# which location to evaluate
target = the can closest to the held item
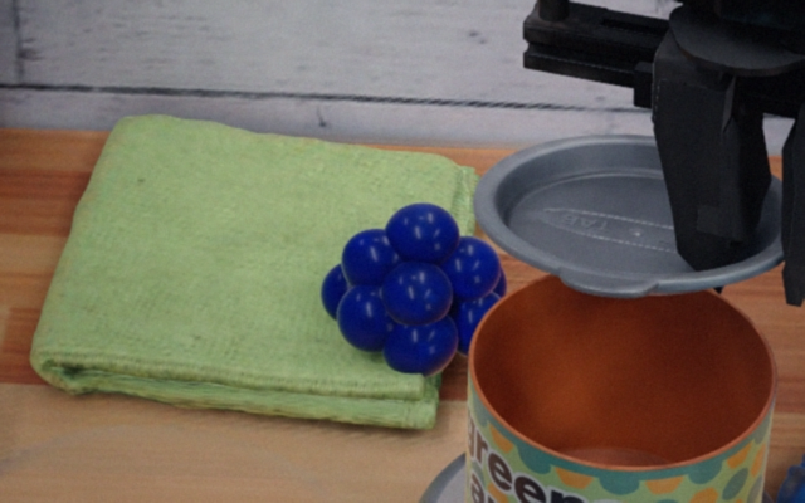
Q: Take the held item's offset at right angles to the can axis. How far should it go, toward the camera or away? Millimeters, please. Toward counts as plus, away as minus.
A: +6.9 mm

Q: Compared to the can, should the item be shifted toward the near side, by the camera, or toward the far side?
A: Toward the near side, 6.9 mm.

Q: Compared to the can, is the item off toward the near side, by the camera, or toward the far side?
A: Toward the far side, 6.9 mm.

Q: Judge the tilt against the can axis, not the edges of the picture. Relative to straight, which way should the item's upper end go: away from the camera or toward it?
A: Its upper end should go toward the camera.

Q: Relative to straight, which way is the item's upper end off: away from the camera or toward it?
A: Its upper end is off away from the camera.
